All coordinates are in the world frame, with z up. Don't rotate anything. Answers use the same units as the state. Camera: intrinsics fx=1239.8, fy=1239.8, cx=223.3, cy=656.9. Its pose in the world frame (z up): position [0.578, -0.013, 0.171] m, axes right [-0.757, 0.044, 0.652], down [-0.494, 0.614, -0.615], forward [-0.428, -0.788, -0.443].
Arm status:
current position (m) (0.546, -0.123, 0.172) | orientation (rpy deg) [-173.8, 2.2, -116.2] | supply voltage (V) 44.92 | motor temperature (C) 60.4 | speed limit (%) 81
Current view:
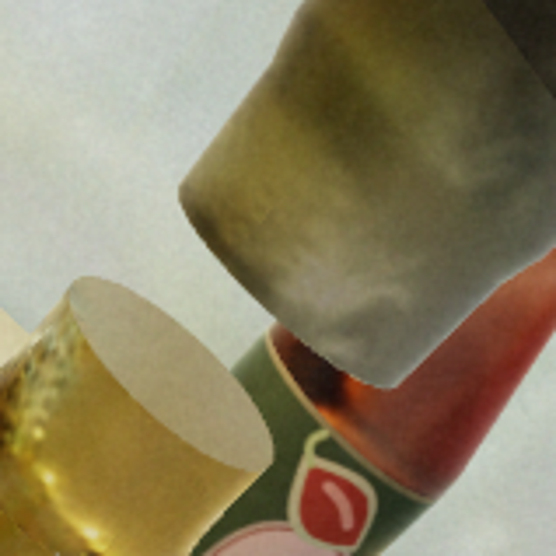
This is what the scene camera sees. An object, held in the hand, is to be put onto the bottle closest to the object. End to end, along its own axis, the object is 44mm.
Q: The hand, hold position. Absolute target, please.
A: (0.546, -0.123, 0.172)
